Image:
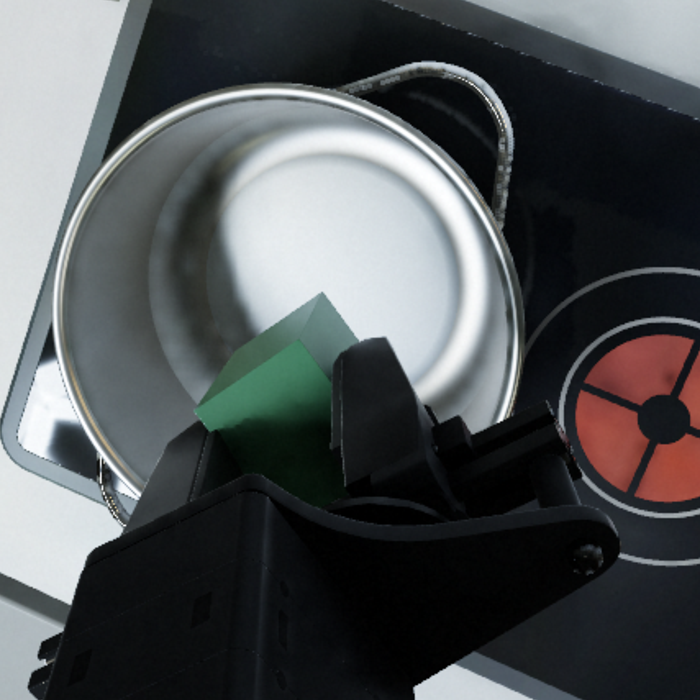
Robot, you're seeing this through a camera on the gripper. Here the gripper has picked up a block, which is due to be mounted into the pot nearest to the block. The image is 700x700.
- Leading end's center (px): [326, 385]
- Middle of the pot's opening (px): [277, 329]
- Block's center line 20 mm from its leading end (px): [315, 419]
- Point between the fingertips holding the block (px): [303, 412]
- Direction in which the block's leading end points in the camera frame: [0.02, -0.15, 0.99]
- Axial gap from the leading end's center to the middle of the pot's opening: 8 mm
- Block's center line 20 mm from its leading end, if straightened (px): [303, 416]
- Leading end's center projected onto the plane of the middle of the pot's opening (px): [334, 375]
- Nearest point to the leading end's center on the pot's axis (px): [267, 338]

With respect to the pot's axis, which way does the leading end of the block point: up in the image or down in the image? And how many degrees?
1.3° up

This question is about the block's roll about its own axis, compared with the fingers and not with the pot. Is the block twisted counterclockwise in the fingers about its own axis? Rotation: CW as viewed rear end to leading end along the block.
Yes

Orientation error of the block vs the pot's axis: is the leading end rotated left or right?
Left

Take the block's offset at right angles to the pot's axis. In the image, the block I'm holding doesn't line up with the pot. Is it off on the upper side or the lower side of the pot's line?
lower

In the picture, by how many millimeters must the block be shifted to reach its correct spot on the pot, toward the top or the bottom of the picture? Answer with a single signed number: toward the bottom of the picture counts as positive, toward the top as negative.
-11 mm
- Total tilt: 7.6°
